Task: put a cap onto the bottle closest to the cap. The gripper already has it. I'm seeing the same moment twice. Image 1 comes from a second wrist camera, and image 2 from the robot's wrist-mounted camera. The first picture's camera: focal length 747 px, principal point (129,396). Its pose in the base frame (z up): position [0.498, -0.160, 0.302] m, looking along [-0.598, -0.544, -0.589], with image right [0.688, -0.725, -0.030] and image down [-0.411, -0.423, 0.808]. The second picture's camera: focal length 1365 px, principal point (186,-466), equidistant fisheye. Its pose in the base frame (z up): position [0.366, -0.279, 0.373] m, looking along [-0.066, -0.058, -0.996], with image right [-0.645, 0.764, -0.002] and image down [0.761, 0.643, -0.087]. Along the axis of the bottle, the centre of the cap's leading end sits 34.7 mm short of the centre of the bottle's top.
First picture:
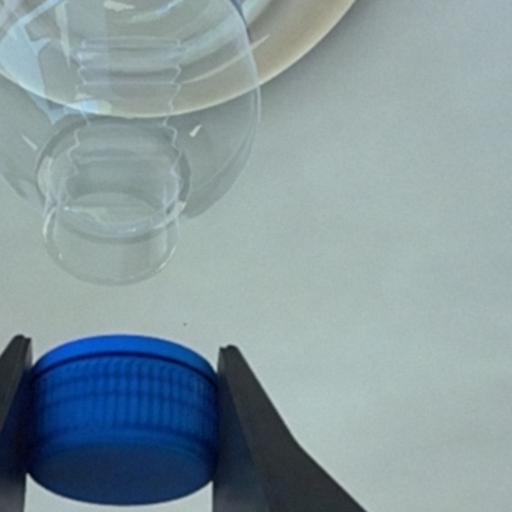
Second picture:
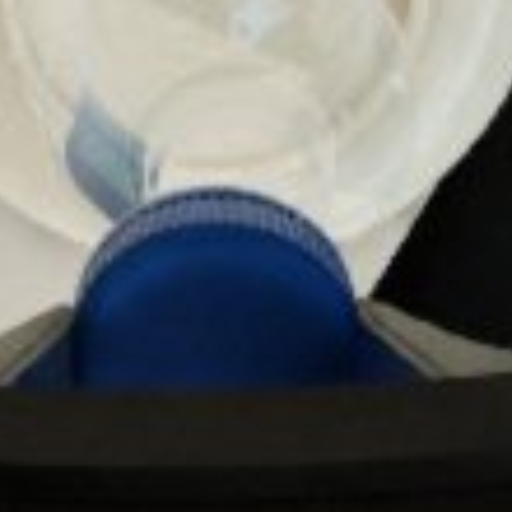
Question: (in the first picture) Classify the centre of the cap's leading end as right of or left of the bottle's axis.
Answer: Right
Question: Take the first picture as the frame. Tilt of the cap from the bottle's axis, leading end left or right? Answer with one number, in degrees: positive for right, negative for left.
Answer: -2
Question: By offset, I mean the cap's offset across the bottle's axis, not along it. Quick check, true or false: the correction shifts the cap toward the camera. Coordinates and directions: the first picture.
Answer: True
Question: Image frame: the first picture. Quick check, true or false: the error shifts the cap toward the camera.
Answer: False
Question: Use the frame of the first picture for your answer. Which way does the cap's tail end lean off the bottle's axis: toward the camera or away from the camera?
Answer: Away
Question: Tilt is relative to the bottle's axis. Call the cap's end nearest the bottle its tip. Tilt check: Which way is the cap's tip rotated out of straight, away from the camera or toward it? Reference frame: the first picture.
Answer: The tip is rotated 8° toward the camera.
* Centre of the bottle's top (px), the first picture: (109,239)
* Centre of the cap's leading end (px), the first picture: (123,384)
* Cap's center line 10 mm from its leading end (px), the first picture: (122,438)
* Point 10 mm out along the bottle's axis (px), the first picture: (107,275)
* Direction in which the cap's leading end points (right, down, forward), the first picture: [0.01, -0.88, 0.47]
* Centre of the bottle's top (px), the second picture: (238,206)
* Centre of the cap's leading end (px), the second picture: (215,312)
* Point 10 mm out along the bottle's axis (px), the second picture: (241,234)
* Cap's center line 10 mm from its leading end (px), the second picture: (214,342)
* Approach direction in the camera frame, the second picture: [0.00, 0.09, 1.00]
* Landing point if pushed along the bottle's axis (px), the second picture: (210,201)
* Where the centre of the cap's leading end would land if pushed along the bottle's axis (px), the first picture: (129,243)
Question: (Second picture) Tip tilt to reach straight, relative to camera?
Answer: 8° toward the camera.
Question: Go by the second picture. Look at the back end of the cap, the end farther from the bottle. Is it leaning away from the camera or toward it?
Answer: Toward it
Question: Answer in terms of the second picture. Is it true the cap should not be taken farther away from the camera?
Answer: No
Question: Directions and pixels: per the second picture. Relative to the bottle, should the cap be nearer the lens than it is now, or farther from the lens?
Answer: Farther
